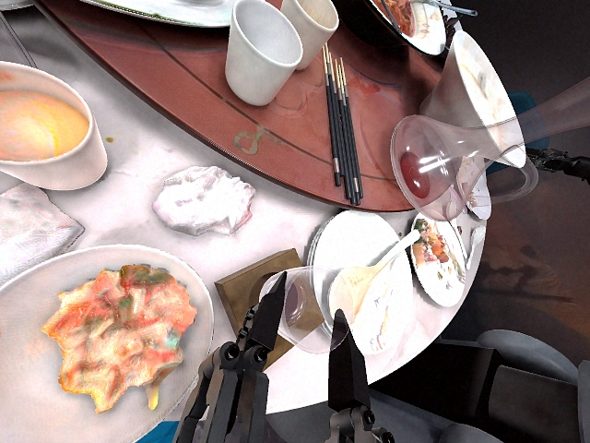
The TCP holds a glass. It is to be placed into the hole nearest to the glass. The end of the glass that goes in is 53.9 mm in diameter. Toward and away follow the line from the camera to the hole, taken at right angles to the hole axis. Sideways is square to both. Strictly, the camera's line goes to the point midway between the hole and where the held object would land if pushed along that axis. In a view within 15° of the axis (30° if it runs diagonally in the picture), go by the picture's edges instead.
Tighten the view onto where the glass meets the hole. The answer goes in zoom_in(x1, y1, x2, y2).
zoom_in(210, 230, 340, 360)
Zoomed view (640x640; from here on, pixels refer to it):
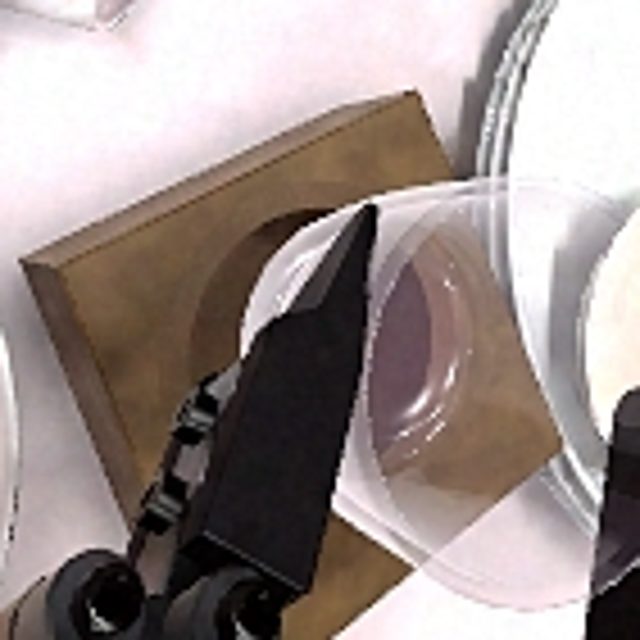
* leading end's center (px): [362, 339]
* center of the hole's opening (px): [317, 343]
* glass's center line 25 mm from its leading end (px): [413, 351]
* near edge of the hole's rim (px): [195, 314]
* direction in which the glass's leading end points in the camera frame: [-0.40, 0.25, 0.88]
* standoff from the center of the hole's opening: 20 mm
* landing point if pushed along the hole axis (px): [320, 330]
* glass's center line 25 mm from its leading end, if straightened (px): [427, 354]
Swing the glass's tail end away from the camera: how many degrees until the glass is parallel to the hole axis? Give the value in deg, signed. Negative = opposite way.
+6
